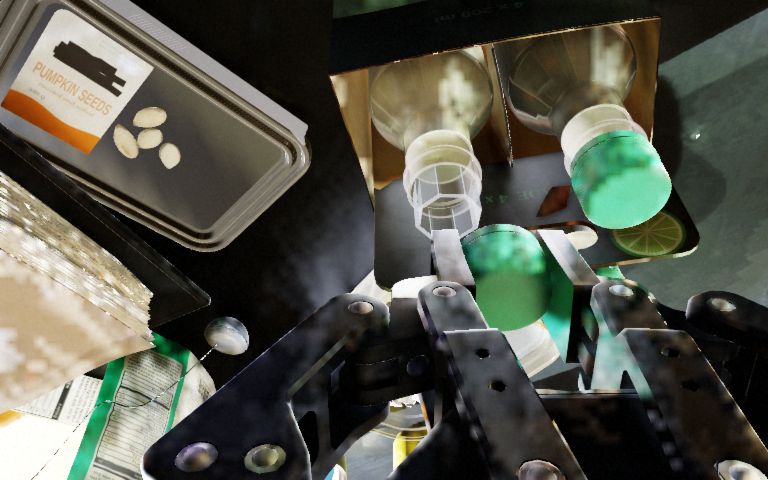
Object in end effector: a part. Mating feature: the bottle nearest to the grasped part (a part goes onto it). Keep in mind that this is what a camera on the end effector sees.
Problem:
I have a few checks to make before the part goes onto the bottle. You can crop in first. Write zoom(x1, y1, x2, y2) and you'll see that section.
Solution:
zoom(370, 140, 630, 400)
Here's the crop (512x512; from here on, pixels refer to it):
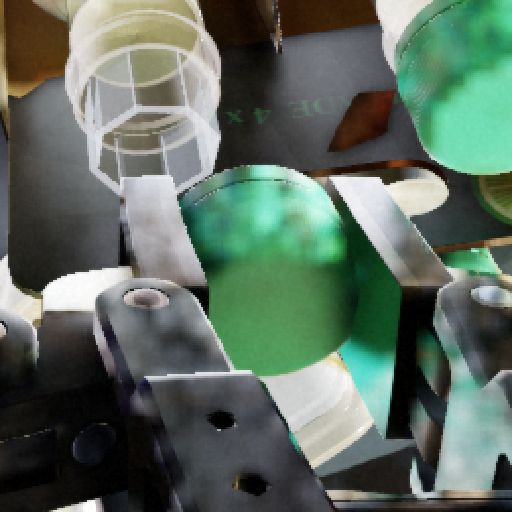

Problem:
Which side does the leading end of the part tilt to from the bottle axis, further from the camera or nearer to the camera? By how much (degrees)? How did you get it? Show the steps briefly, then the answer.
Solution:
Leading end at (249, 233)
10 mm back along its center line: (261, 279)
If it were straight, that would be at (261, 286)
The difference has a component of 6.1 px nearer to the camera
At about 4.58 px/mm, that's 6.1 / 4.58 = 1.3 mm
Its tail end leans asin(1.3 / 10) = 7° that way, so its leading end points further from the camera
Answer: Further, 7°

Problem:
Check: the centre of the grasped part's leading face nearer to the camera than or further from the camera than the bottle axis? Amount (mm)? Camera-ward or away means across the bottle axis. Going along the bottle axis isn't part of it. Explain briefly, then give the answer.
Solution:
Leading end at (249, 233), bottle at (154, 153)
Gap along the axis ≈ 16.4 mm
Pushed straight on, it lands at (233, 156)
Its miss has a component of 17.3 px further from the camera
Scale that way ≈ 4.63 px/mm
Offset = 17.3 / 4.63 = 3.7 mm
Answer: Further, 3.7 mm
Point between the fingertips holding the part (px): (244, 237)
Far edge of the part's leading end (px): (259, 296)
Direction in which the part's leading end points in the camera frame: [0.00, -0.61, 0.79]
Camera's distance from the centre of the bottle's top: 18.1 cm
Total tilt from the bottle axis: 8°
